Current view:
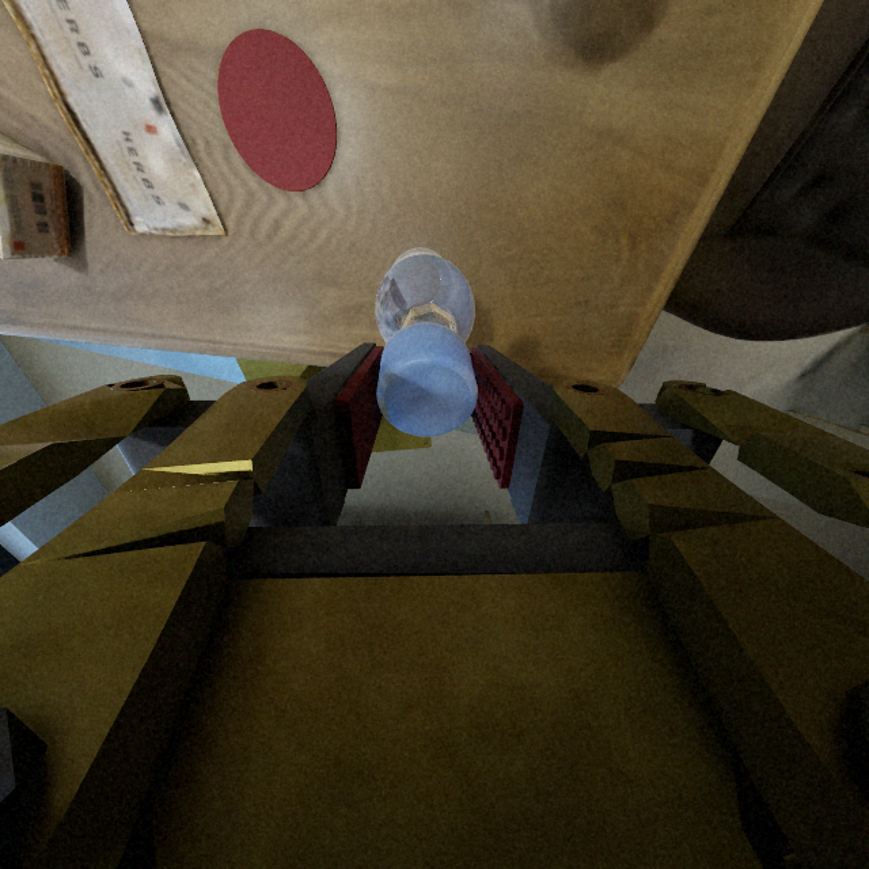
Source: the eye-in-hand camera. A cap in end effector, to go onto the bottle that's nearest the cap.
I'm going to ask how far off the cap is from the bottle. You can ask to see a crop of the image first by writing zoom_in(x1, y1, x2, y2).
zoom_in(310, 290, 490, 470)
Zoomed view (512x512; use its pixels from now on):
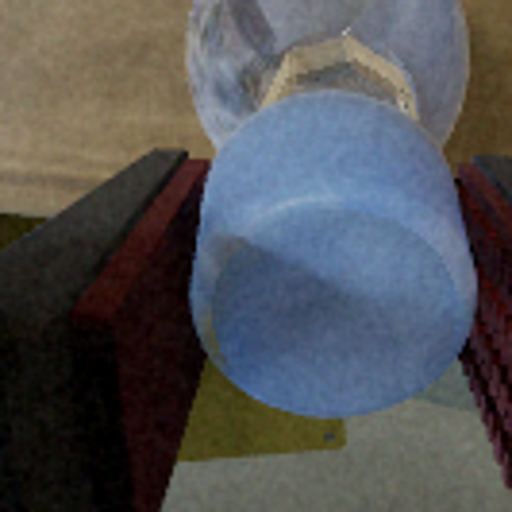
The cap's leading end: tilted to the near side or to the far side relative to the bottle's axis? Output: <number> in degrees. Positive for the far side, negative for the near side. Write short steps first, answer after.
Leading end at [330, 213]
20 mm back along its center line: [334, 306]
If it were straight, that would be at [335, 281]
The difference has a component of 26.0 px to the far side
At about 8.47 px/mm, that's 26.0 / 8.47 = 3.1 mm
Its rear end leans asin(3.1 / 20) = 9° that way, so its leading end points to the near side
Final answer: -9
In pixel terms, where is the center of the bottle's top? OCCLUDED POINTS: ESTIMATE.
[342, 151]
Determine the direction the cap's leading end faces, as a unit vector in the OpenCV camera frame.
[-0.04, -0.68, 0.73]
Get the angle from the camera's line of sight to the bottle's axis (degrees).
17 deg
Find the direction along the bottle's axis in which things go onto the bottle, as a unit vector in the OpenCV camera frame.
[-0.05, -0.56, 0.83]
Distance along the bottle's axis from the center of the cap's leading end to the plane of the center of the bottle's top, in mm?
26.7 mm
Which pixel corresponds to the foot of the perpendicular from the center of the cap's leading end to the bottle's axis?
[350, 213]
